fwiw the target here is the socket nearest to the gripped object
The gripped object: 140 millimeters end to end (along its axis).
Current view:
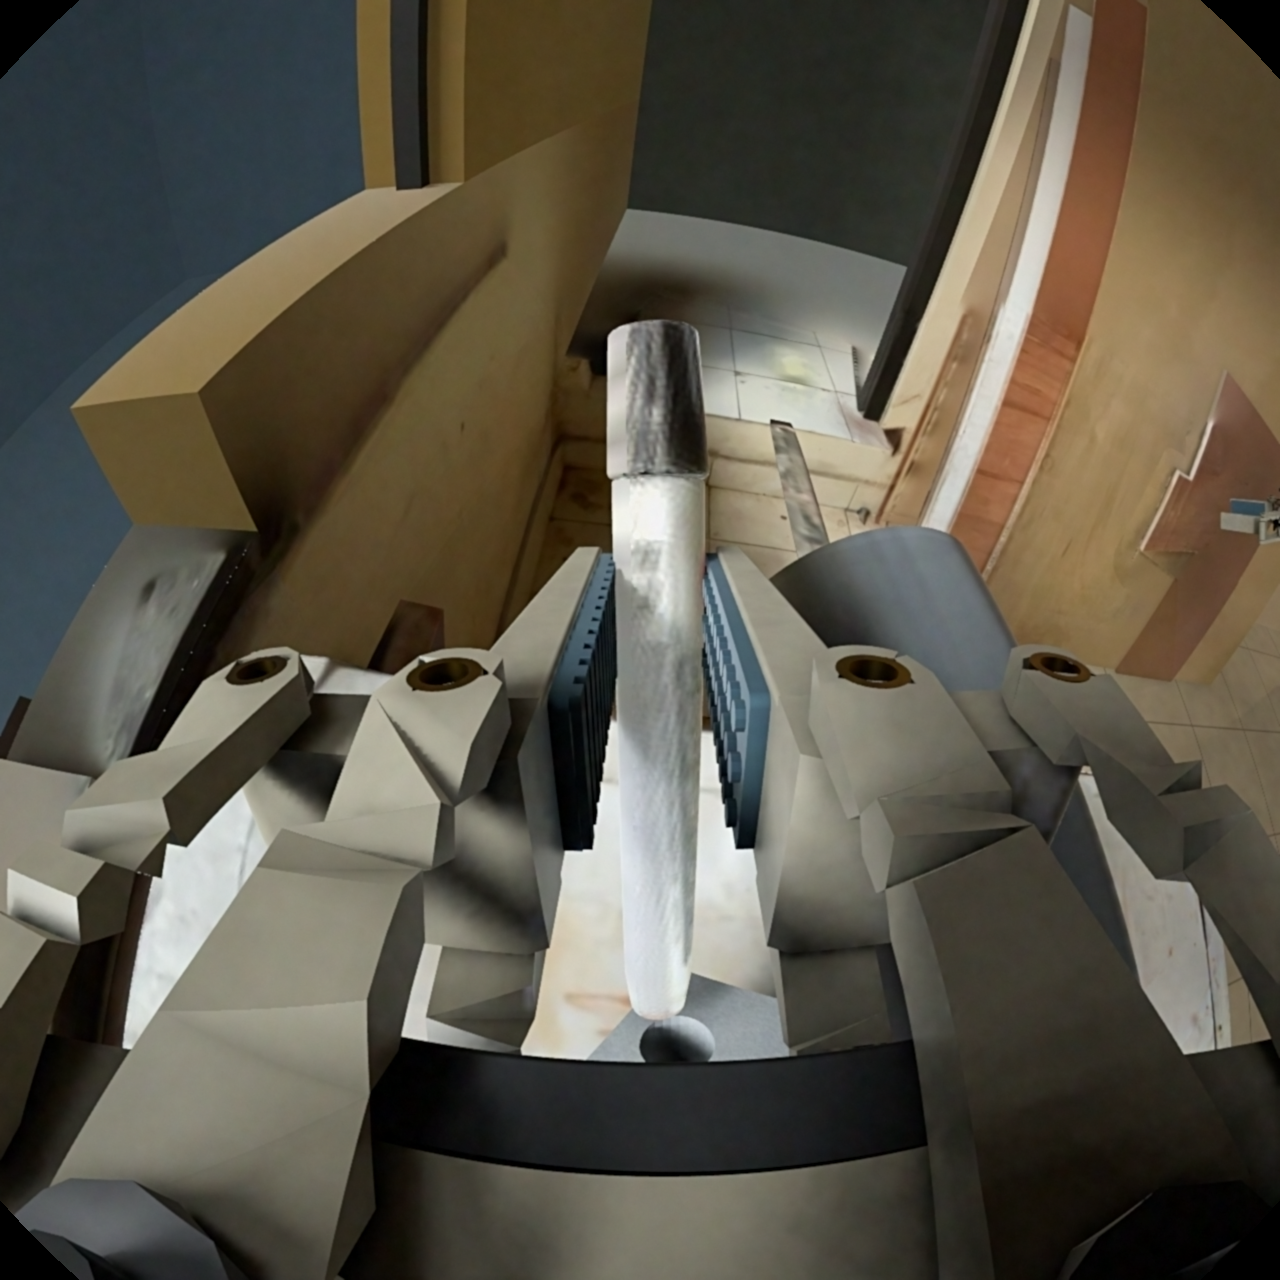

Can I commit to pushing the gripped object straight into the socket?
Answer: No. Shift the gripped object 4.4 mm right and 6.9 mm toward the camera. Then slide it straight in.
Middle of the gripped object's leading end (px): [657, 1002]
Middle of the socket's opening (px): [676, 1043]
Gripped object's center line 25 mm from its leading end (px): [657, 926]
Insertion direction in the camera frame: [0.03, 0.98, 0.20]
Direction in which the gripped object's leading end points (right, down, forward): [0.01, 0.98, 0.21]
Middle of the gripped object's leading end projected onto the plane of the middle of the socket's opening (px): [657, 1022]
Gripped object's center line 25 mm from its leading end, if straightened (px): [655, 925]
